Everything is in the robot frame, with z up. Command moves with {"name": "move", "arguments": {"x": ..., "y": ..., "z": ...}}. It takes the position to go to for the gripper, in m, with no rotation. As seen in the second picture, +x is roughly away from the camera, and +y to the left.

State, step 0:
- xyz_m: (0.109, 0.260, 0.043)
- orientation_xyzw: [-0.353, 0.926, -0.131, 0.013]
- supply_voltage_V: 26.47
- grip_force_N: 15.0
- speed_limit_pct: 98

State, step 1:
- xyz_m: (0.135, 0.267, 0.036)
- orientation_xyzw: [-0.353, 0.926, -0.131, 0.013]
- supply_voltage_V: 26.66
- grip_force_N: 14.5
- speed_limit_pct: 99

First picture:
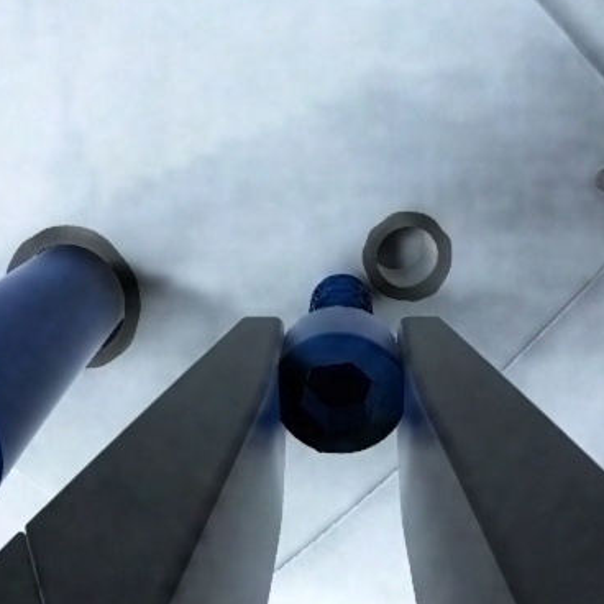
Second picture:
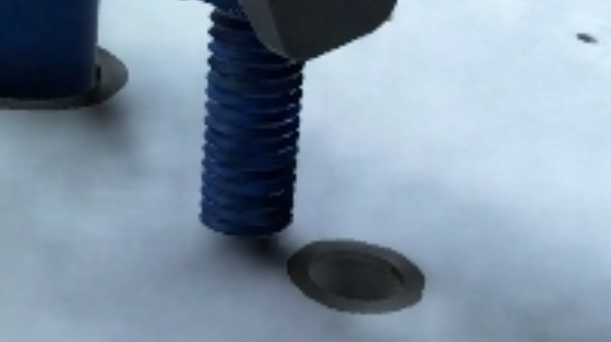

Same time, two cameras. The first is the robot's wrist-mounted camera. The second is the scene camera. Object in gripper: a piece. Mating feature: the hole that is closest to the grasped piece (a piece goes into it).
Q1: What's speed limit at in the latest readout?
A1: 99%
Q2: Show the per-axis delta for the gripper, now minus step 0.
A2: (0.026, 0.007, -0.007)
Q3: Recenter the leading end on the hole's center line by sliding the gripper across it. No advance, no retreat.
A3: {"name": "move", "arguments": {"x": 0.132, "y": 0.257, "z": 0.036}}
